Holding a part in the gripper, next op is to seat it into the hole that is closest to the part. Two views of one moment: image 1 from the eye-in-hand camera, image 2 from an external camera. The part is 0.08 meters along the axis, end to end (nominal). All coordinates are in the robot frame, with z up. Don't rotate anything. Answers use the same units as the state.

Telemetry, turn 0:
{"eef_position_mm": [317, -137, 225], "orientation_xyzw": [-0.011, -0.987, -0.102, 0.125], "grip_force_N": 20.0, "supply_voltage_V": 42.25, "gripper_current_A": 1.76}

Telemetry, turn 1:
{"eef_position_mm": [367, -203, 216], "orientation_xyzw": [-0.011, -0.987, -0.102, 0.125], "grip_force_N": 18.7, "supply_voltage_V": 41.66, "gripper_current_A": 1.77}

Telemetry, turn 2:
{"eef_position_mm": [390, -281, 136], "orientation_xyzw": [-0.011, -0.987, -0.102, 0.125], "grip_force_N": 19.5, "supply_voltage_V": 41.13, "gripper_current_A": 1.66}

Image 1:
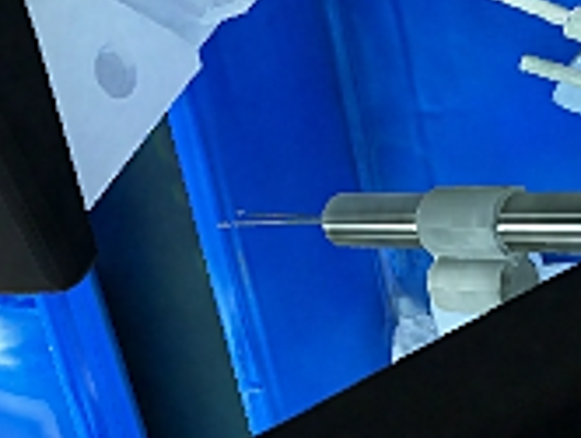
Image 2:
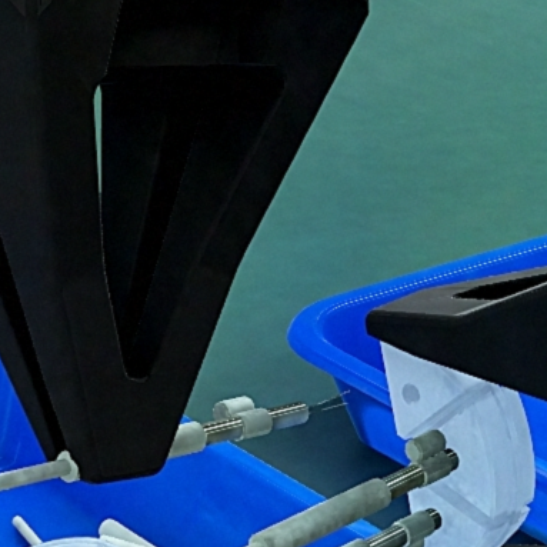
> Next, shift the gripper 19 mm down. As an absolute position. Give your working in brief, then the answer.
Now at [390, -281, 136]
Move by [0, 0, -19]
x: 390 + 0 = 390
y: -281 + 0 = -281
z: 136 - 19 = 117
=> [390, -281, 117]
